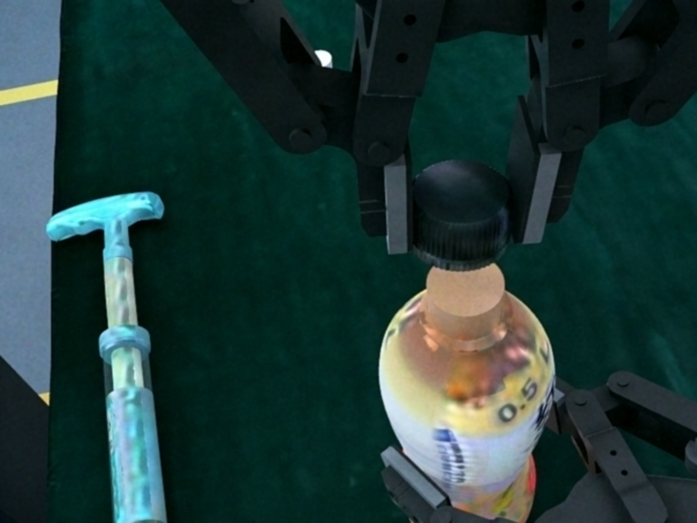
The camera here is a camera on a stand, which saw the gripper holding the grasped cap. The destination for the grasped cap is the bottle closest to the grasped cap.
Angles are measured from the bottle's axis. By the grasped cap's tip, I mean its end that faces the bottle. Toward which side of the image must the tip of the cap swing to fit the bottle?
Right
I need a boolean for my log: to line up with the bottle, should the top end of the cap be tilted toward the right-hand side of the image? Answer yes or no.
no
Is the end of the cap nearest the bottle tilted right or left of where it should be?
left
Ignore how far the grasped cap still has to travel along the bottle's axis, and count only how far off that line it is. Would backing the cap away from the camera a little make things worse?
No
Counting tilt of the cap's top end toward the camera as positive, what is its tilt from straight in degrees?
-8°
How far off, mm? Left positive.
1.9 mm
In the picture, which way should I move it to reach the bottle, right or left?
right
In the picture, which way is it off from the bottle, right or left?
left
